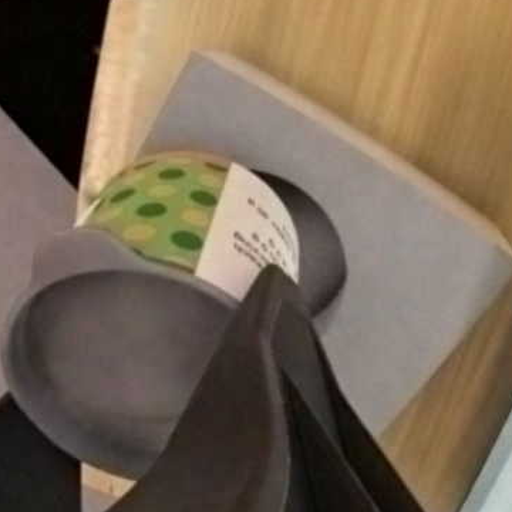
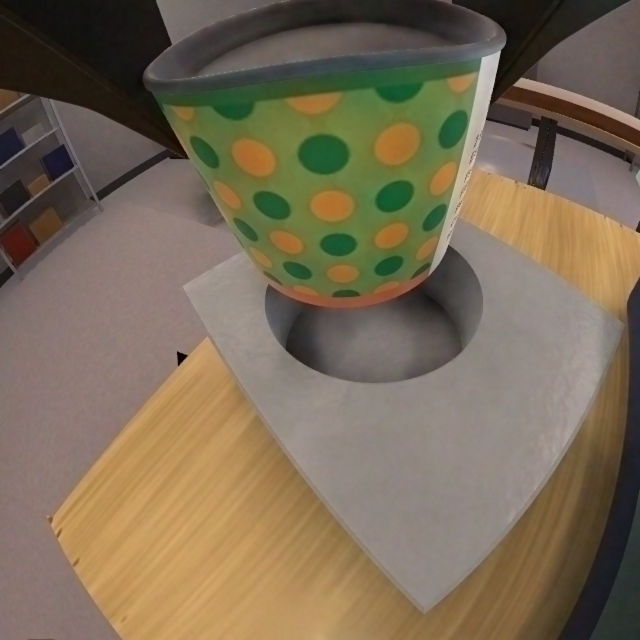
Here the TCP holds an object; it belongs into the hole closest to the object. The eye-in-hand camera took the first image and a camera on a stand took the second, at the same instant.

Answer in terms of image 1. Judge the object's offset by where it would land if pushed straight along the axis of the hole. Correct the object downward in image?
Yes

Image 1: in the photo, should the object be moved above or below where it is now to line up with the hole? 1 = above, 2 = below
2

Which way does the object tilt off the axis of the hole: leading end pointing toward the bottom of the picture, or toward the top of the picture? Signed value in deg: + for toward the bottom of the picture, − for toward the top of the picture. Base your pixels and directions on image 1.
-14
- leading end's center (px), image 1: (190, 251)
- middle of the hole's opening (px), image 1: (241, 272)
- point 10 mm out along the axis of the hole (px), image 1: (233, 283)
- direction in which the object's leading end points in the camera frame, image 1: [0.10, -0.64, 0.76]
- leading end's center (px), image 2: (345, 215)
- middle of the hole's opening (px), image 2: (373, 284)
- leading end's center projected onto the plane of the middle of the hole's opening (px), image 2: (349, 255)
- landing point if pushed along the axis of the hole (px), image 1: (205, 236)
